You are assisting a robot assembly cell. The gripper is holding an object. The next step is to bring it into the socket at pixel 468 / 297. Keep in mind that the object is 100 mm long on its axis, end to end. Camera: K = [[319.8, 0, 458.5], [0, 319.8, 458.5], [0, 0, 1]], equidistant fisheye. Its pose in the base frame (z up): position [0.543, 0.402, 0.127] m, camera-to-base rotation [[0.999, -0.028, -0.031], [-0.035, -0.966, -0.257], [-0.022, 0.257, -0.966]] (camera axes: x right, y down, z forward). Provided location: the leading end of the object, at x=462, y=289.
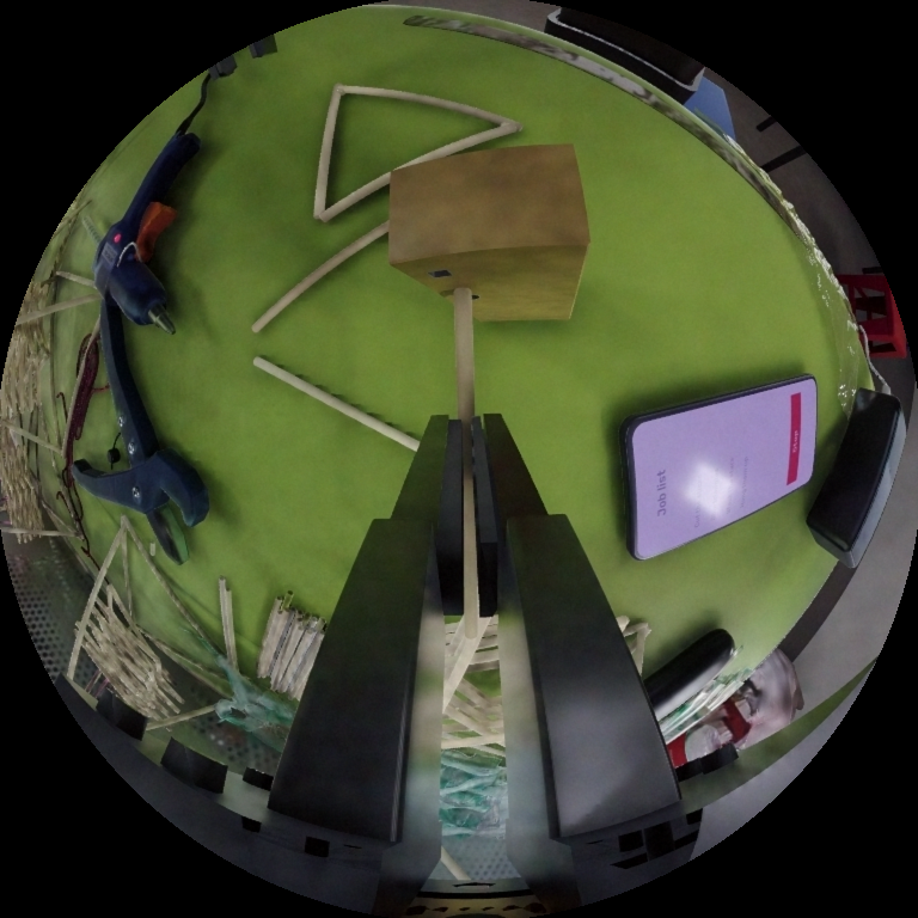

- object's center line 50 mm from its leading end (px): x=468, y=492
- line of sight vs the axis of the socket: 76 deg
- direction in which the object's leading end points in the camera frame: [-0.03, -0.97, -0.23]
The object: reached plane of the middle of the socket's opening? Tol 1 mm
yes
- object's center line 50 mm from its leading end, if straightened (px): x=469, y=491
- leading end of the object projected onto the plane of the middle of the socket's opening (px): x=462, y=288
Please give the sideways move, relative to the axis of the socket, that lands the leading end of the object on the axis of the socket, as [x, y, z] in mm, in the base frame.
[1.6, 0.0, -9.6]
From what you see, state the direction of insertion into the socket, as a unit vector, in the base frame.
[0.00, 1.00, 0.00]
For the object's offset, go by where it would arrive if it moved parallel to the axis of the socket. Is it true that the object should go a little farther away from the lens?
Yes
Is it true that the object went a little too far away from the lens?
No
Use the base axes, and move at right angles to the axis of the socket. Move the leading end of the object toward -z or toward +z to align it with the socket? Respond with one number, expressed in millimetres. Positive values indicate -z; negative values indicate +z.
+9.6
